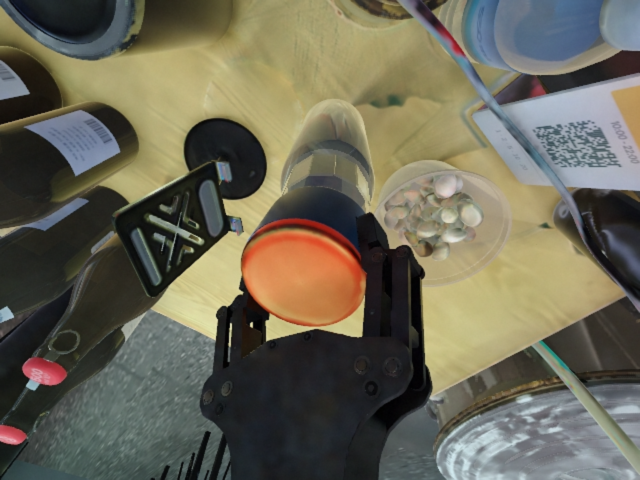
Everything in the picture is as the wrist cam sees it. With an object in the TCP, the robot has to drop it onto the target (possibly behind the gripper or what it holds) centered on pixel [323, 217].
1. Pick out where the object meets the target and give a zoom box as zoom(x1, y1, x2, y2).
zoom(250, 120, 460, 330)
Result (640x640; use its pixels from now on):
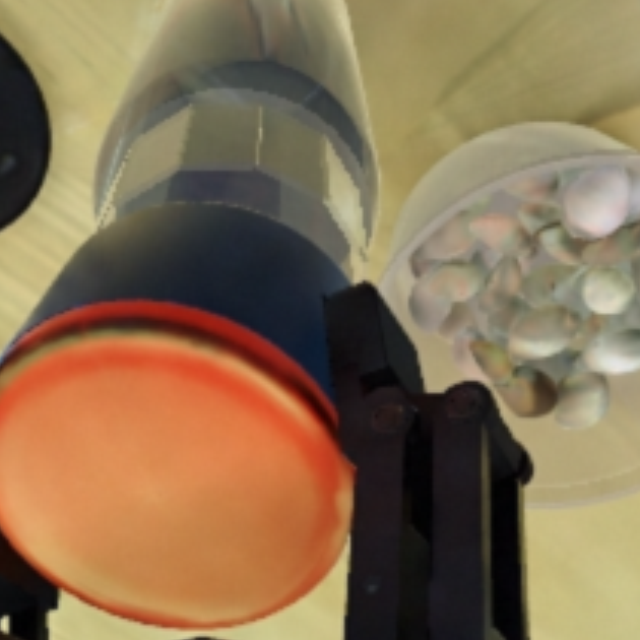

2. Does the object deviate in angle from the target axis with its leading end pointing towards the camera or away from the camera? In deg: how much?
away, 2.1°

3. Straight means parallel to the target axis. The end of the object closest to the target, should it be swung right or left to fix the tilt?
It should be swung left.

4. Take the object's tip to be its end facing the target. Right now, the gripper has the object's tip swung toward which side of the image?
Right

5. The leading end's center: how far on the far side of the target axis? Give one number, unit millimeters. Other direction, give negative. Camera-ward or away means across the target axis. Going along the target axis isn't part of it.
6.8
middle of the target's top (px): (224,296)
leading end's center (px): (209,357)
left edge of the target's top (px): (80,279)
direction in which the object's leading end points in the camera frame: [0.20, -0.51, 0.84]
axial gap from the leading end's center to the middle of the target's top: 11.3 mm
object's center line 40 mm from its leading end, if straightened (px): (191,503)
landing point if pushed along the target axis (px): (213,325)
